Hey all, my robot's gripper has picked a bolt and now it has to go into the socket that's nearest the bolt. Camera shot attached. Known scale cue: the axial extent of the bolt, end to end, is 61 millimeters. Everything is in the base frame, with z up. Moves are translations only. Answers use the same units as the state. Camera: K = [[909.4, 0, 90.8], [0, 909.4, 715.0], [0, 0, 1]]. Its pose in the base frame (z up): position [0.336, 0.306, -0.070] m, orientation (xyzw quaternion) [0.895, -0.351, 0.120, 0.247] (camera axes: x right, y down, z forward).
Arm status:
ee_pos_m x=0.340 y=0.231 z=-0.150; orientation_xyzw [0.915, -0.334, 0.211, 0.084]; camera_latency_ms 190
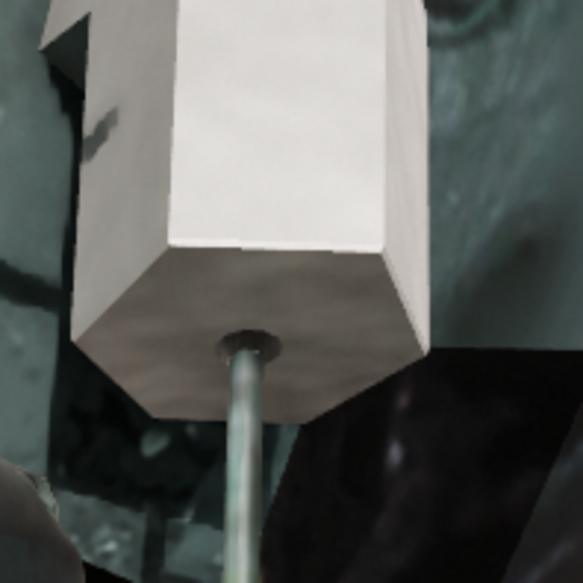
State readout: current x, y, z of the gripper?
x=0.340 y=0.231 z=-0.150
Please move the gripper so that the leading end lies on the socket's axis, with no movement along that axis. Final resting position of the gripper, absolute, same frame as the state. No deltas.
x=0.340 y=0.231 z=-0.150
